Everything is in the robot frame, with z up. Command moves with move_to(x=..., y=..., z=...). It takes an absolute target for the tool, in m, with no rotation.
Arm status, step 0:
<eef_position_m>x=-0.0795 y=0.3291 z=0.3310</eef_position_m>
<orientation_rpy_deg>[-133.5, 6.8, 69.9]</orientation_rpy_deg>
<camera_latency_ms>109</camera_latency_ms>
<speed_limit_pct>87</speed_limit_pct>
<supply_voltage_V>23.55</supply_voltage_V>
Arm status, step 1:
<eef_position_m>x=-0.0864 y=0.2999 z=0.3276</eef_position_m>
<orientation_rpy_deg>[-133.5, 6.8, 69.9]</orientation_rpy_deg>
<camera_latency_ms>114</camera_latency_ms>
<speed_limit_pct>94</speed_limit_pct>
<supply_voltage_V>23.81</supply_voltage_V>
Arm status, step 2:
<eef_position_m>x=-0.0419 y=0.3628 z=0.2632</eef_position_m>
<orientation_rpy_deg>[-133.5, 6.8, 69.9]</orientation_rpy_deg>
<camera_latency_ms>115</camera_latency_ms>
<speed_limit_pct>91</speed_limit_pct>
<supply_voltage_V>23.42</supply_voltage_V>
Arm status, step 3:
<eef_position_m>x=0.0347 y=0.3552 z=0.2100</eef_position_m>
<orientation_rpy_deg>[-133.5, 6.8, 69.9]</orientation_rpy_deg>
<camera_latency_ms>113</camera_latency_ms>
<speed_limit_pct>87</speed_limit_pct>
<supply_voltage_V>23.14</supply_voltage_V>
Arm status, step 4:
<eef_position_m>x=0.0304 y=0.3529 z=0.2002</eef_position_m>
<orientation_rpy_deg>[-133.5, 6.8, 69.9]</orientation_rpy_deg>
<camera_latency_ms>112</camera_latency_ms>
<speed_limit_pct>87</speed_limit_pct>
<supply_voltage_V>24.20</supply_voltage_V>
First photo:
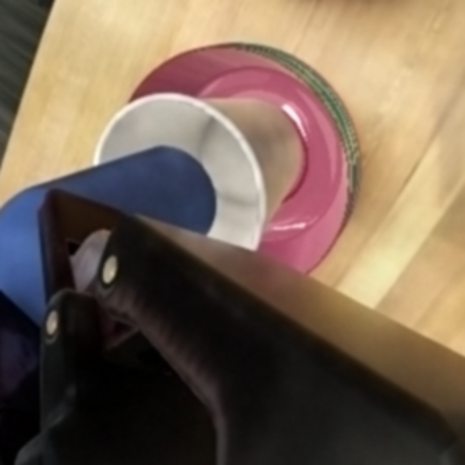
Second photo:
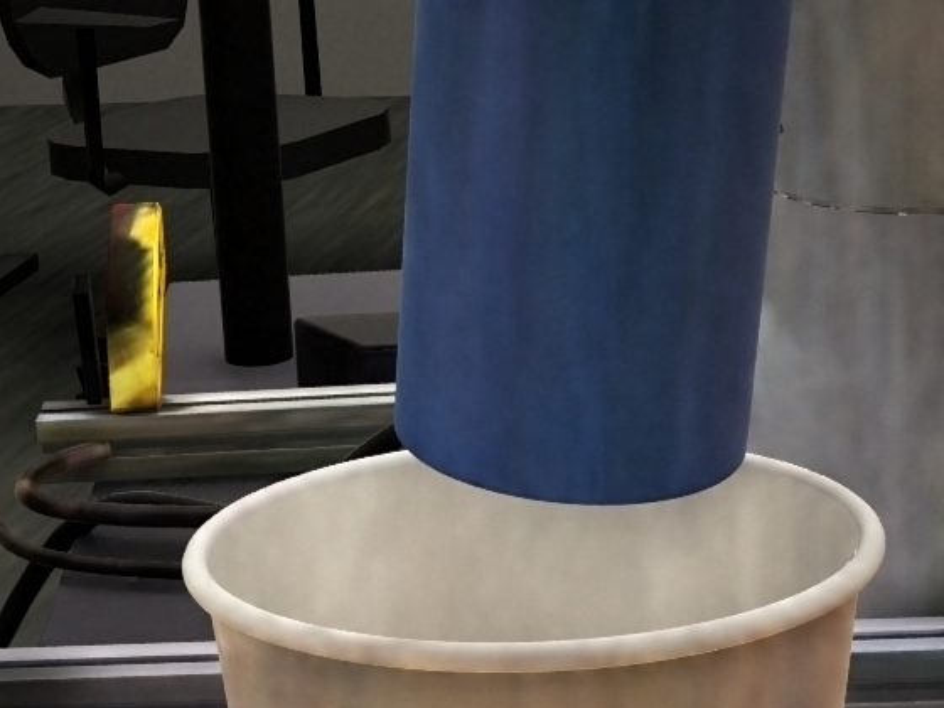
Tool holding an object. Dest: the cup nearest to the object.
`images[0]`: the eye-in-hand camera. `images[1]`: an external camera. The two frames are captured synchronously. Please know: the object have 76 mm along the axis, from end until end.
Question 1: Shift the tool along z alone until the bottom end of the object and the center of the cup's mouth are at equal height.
move_to(x=0.0304, y=0.3529, z=0.1884)

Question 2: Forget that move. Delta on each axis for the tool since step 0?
x=0.1099 y=0.0238 z=-0.1308

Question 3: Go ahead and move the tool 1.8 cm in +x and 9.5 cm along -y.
move_to(x=0.0484, y=0.2579, z=0.2002)
